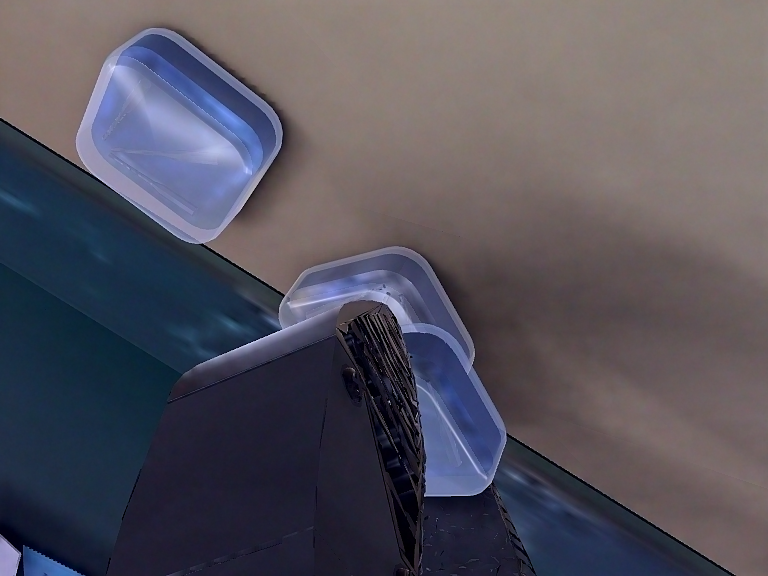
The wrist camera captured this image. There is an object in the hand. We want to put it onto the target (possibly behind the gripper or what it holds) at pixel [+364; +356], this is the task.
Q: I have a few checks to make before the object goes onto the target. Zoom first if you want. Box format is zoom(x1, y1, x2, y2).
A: zoom(210, 100, 660, 550)
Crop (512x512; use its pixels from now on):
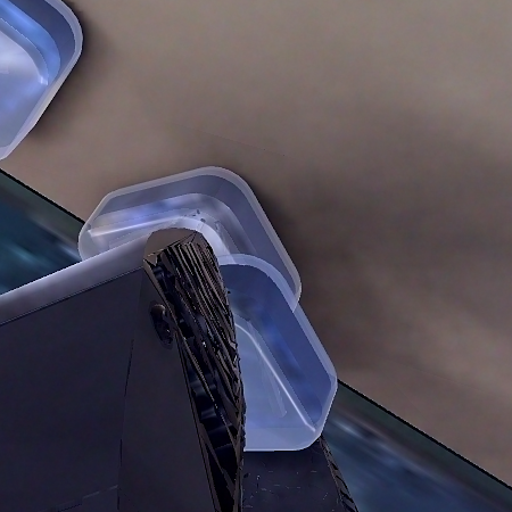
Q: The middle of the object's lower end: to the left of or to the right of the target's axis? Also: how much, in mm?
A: 11.9 mm right
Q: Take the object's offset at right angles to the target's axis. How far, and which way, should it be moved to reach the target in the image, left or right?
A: 11.9 mm left
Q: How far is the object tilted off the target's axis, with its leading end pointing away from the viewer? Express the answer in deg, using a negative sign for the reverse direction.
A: -1
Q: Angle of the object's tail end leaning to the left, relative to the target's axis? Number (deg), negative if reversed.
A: 0
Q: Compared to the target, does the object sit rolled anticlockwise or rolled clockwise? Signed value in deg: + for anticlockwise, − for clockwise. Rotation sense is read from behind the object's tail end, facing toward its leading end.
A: -1
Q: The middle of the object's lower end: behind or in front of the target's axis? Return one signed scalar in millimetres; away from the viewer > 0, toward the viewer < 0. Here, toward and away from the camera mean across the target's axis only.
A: -4.5
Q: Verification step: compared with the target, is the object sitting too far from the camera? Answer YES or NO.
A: NO
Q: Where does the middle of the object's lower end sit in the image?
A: x=228, y=329
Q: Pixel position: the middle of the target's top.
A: x=175, y=291
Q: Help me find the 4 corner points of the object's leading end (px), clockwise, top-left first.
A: x=107, y=269, x=270, y=243, x=351, y=390, x=194, y=398
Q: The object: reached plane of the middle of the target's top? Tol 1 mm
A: no
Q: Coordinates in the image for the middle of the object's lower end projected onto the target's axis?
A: x=164, y=313
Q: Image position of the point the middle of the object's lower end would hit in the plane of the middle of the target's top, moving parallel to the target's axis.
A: x=239, y=307
